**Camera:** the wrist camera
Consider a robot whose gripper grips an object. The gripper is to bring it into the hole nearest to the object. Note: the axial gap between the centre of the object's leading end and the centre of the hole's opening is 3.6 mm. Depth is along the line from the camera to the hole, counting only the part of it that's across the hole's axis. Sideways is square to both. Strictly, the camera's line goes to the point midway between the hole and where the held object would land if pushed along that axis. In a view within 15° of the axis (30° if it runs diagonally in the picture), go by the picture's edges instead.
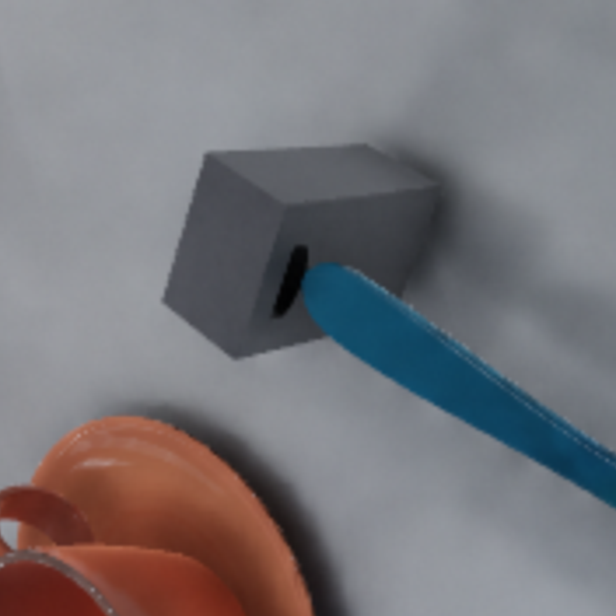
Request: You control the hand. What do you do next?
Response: Shift the object 2.0 mm toward the bottom of the picture and 2.5 mm further from the camera. Then guide it straight in.
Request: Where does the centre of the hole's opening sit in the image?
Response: (292, 281)
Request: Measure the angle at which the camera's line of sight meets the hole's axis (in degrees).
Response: 58 degrees
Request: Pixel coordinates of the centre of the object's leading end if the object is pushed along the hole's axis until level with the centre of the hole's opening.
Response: (292, 267)
